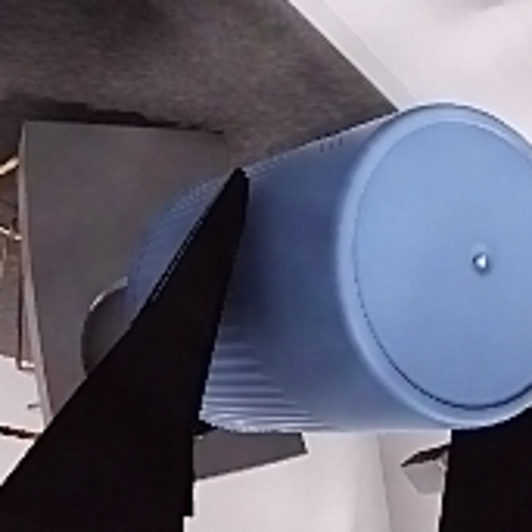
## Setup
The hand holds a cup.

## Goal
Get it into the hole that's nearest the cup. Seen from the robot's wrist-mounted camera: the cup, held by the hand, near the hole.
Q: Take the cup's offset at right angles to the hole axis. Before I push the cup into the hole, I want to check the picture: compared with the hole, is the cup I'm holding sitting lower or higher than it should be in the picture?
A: lower
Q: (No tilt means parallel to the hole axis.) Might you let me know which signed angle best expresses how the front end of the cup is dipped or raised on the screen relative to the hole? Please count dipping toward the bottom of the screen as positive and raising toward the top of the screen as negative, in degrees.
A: -15.4°
